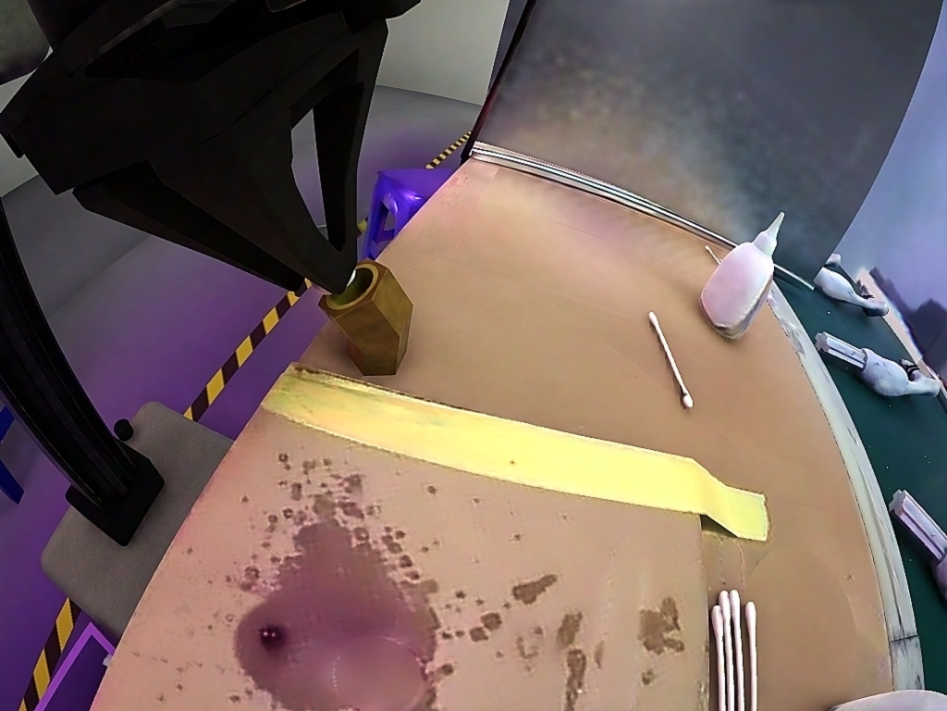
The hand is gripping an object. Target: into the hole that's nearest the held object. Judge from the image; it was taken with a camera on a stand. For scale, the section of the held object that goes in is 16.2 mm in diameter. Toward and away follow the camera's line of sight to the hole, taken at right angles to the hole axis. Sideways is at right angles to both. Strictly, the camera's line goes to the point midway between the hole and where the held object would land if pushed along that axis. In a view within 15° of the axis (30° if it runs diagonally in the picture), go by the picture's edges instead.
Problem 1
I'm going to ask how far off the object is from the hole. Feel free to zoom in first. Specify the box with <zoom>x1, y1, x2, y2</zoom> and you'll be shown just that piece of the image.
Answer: <zoom>300, 220, 410, 330</zoom>
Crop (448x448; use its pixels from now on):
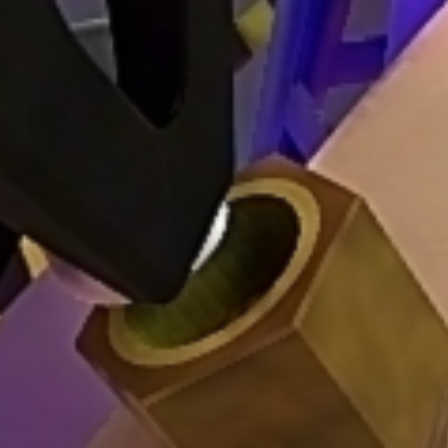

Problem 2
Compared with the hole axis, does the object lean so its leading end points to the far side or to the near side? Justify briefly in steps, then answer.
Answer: If it were straight, the object would be seen about 61° from end-on
It's seen about 53° from end-on
Its tail end leans 61 - 53 = 8° to the near side, so its leading end points to the far side
Answer: far side

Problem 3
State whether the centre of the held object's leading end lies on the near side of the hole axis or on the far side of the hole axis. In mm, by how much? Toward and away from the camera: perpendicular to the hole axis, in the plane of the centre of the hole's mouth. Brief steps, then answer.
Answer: Leading end at (141, 240), hole at (210, 269)
Gap along the axis ≈ 4.4 mm
Pushed straight in, it lands at (168, 274)
Its miss has a component of 22.4 px to the far side
Scale that way ≈ 5.96 px/mm
Offset = 22.4 / 5.96 = 3.8 mm
Answer: far side, 3.8 mm

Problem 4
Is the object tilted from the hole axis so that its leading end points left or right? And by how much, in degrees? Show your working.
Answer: Leading end at (141, 240)
10 mm back along its center line: (101, 151)
If it were straight, that would be at (77, 157)
The difference has a component of 22.3 px right
At about 12.3 px/mm, that's 22.3 / 12.3 = 1.8 mm
Its tail end leans asin(1.8 / 10) = 10° that way, so its leading end points left
Answer: left, 10°

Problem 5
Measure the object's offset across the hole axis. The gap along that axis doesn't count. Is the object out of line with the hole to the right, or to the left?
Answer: left

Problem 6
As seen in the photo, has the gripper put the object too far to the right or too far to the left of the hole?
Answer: It has put it too far to the left.
